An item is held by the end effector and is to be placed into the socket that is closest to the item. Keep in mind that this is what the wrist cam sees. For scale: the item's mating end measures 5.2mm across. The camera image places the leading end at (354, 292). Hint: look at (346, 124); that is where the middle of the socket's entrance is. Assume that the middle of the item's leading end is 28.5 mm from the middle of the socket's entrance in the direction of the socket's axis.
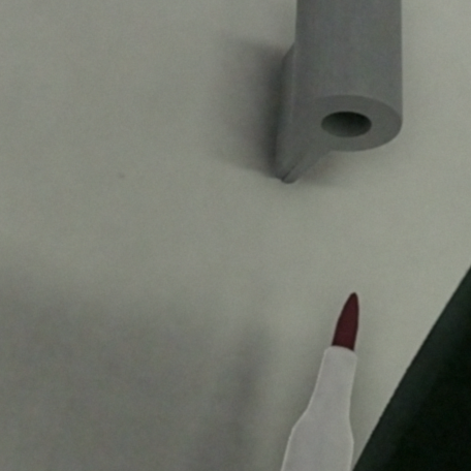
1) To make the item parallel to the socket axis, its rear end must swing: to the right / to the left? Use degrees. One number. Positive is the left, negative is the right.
-10.8
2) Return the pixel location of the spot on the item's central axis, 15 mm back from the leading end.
(332, 392)
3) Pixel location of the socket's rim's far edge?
(346, 137)
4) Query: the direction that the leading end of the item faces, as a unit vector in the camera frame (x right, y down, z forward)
[0.24, -0.85, 0.46]
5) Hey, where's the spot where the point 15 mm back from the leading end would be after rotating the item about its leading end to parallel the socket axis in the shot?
(353, 394)
